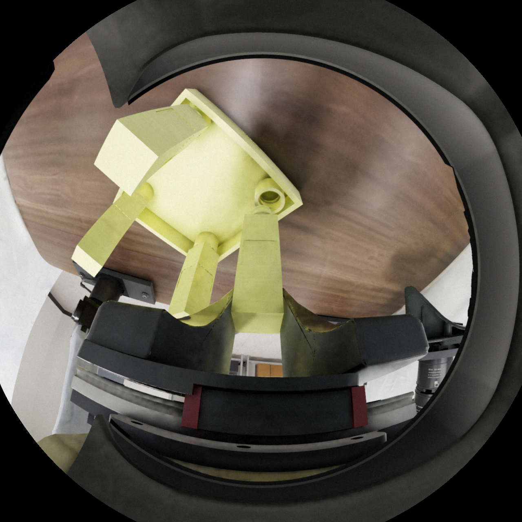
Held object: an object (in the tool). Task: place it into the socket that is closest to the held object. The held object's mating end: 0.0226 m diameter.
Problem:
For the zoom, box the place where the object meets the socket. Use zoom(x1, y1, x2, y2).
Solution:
zoom(180, 150, 300, 270)
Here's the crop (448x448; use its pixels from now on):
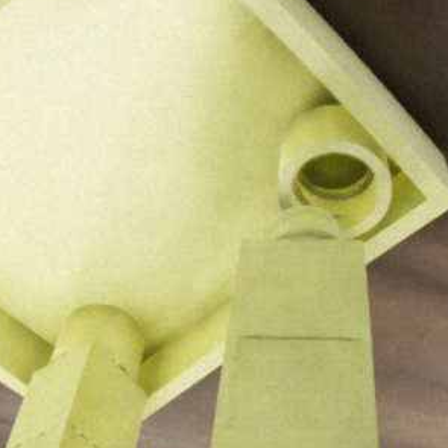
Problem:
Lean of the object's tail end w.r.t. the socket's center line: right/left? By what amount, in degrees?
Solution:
Left, 0.4°
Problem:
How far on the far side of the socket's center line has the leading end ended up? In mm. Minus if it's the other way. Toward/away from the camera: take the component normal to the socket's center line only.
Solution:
11.4
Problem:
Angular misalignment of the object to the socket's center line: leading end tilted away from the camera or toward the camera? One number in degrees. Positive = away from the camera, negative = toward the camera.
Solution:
-0.1
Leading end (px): [304, 234]
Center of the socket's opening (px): [334, 192]
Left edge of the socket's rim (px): [289, 192]
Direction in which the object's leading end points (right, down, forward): [0.02, -0.72, 0.69]
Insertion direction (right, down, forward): [0.02, -0.72, 0.69]
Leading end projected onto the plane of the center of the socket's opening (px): [305, 226]
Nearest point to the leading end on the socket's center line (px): [335, 199]
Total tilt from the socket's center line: 0.4°
